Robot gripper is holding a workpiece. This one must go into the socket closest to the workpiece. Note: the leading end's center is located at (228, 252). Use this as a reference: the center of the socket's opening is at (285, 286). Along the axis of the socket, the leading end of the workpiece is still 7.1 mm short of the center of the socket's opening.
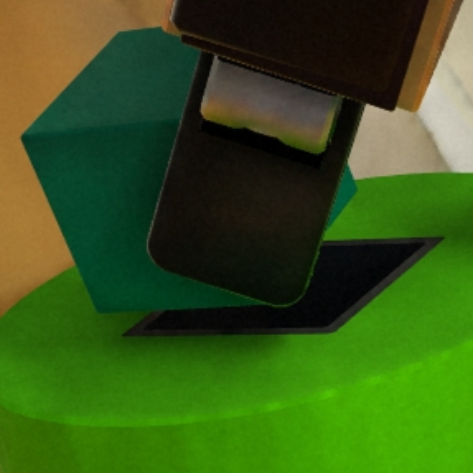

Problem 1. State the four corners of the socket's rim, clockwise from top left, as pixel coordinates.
(140, 330), (246, 248), (427, 242), (326, 327)

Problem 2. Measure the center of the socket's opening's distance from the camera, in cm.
42.0 cm

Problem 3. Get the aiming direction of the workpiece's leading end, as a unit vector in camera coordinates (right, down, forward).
[0.33, 0.82, 0.46]

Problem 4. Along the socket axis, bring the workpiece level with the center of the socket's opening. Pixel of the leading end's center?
(240, 299)

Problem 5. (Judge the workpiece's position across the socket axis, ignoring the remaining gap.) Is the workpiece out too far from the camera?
No

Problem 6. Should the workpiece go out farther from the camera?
Yes

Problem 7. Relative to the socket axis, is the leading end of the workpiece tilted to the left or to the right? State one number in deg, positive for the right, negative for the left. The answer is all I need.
8

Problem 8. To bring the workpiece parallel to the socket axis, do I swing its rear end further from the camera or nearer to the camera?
Further

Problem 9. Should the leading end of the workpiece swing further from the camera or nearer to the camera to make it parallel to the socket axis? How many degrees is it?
8° nearer

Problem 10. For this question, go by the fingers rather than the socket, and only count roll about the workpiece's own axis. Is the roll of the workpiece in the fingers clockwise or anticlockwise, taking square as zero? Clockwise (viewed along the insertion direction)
Clockwise
